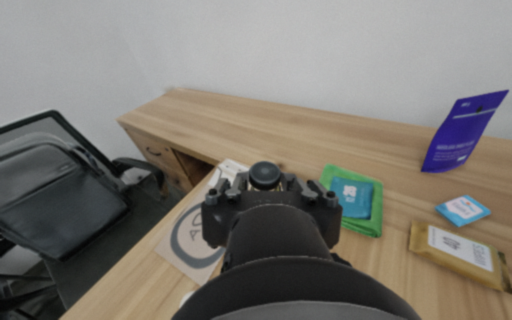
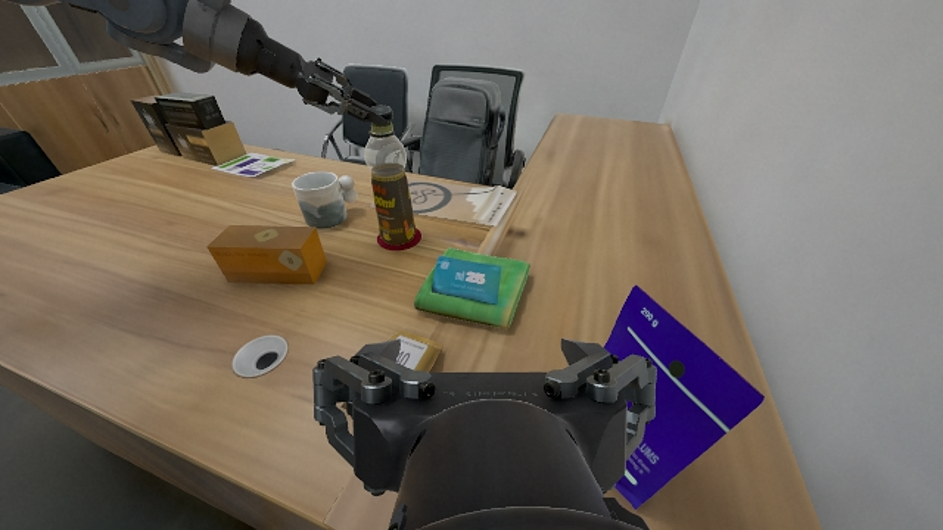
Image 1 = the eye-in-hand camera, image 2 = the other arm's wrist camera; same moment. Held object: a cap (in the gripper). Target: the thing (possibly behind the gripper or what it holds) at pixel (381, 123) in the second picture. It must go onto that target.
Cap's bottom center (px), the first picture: (264, 178)
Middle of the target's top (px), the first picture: (265, 183)
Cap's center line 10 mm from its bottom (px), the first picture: (264, 172)
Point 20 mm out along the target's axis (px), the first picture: (263, 172)
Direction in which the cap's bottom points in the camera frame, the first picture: [0.00, 0.73, 0.68]
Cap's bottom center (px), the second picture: (380, 117)
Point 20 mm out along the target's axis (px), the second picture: (379, 111)
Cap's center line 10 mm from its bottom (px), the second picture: (379, 111)
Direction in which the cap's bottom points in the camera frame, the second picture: [-0.04, 0.69, 0.72]
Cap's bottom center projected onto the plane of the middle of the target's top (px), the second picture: (381, 123)
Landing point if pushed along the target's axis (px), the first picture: (265, 183)
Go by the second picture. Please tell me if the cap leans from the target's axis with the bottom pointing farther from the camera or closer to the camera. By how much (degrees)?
Farther, 7 deg
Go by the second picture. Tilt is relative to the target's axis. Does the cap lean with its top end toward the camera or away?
toward
